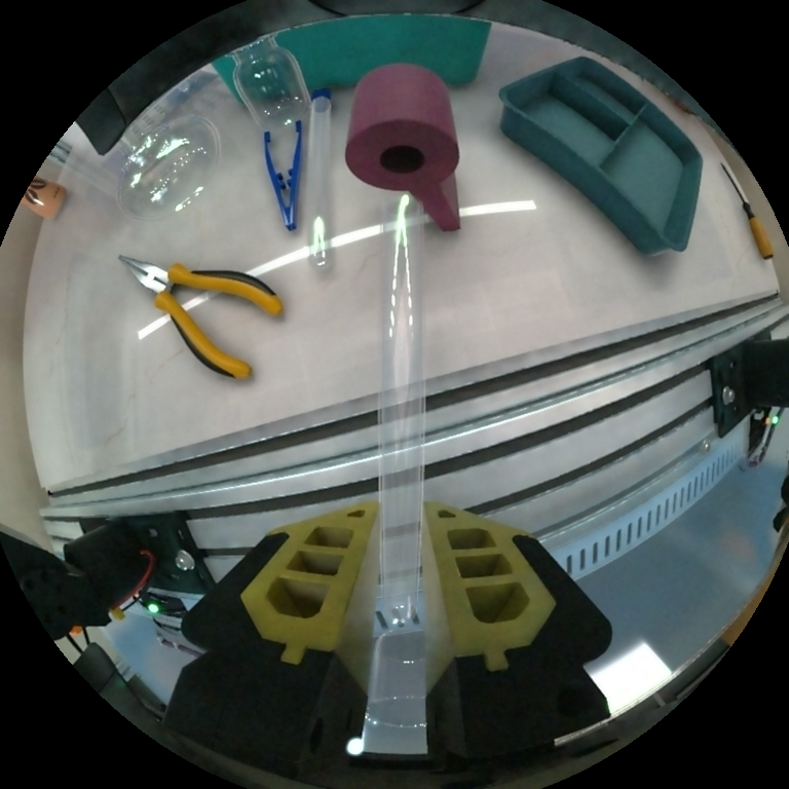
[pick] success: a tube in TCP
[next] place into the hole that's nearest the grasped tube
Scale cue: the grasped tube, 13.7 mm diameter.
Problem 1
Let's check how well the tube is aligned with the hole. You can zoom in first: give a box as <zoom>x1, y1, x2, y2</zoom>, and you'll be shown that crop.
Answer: <zoom>240, 50, 540, 350</zoom>
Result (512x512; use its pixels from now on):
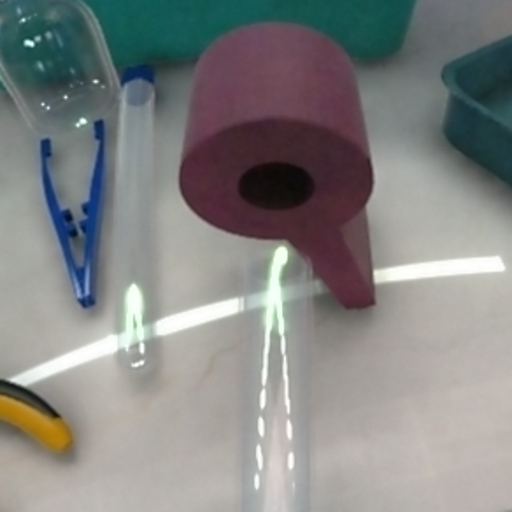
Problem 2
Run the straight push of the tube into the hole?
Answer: Yes. It's lined up and straight, so push it straight in.
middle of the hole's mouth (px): [276, 187]
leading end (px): [275, 265]
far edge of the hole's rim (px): [276, 210]
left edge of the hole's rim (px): [237, 188]
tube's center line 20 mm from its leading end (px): [275, 354]
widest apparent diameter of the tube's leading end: 72 px
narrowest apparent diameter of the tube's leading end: 38 px
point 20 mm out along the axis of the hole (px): [277, 256]
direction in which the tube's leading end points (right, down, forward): [0.00, -1.00, -0.05]
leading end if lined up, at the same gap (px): [277, 266]
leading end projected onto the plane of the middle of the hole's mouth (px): [274, 185]
